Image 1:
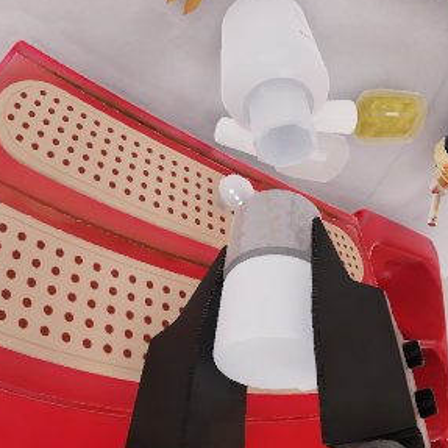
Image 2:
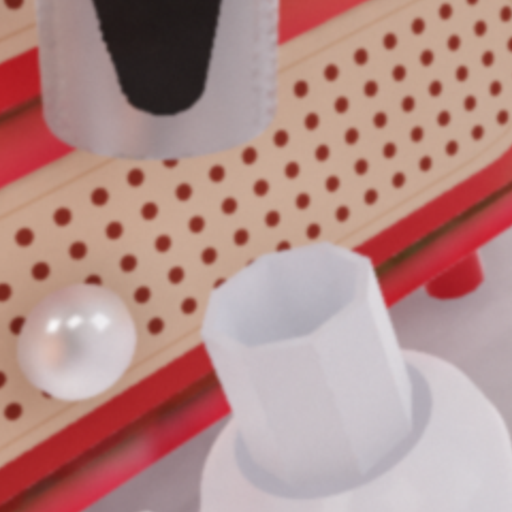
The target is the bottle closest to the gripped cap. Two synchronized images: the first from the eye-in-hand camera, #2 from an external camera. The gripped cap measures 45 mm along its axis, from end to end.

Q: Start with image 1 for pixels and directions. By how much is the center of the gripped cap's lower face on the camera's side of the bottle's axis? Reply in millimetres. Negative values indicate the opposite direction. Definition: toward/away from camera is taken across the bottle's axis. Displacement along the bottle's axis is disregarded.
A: -8.8

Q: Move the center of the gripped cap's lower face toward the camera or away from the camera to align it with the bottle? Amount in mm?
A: toward, 8.8 mm

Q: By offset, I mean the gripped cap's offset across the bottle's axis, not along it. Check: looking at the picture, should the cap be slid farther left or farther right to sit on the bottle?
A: Farther right

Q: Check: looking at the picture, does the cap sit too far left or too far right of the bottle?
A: Too far left

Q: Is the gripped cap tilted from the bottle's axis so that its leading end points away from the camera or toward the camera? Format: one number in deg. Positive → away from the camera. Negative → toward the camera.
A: 17

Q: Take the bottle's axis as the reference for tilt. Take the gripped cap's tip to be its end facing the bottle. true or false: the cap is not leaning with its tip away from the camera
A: false

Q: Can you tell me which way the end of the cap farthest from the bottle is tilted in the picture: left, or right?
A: Left
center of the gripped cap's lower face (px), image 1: (277, 223)
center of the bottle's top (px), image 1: (286, 145)
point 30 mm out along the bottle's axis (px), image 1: (302, 229)
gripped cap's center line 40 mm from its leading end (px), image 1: (274, 347)
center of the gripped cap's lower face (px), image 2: (162, 115)
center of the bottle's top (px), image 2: (286, 295)
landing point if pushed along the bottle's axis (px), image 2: (224, 274)
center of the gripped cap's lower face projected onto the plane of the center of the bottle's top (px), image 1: (269, 167)
